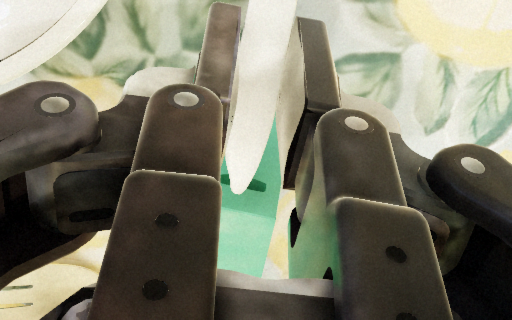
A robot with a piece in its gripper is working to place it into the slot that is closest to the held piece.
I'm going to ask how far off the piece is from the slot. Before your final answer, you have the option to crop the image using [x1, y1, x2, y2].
[90, 30, 380, 320]
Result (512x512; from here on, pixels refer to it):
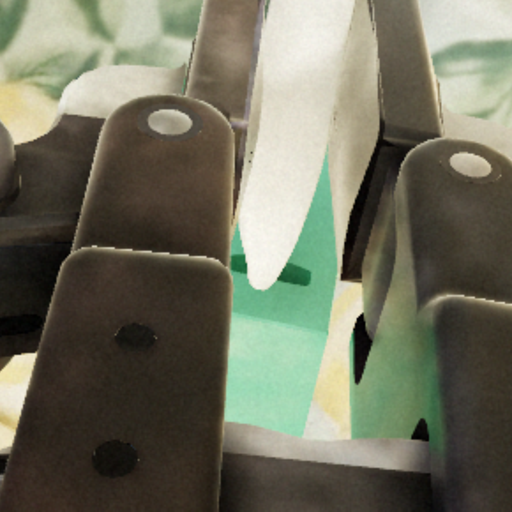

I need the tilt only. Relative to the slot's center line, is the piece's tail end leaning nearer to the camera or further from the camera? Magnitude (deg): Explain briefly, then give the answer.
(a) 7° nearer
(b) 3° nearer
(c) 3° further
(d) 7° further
Leading end at (260,284)
30 mm back along its center line: (289,112)
If it were straight, that would be at (289,124)
The difference has a component of 13.8 px further from the camera
At about 3.87 px/mm, that's 13.8 / 3.87 = 3.6 mm
Its tail end leans asin(3.6 / 30) = 7° that way, so its leading end points nearer to the camera
=> d

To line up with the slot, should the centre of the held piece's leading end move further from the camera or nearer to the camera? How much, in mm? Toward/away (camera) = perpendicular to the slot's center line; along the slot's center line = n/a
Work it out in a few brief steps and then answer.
Leading end at (260,284), slot at (270,268)
Gap along the axis ≈ 7.4 mm
Pushed straight in, it lands at (254,318)
Its miss has a component of 51.9 px nearer to the camera
Scale that way ≈ 4.08 px/mm
Offset = 51.9 / 4.08 = 12.7 mm
=> Further, 12.7 mm

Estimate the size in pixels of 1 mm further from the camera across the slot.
3.8

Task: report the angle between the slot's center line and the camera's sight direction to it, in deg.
49°
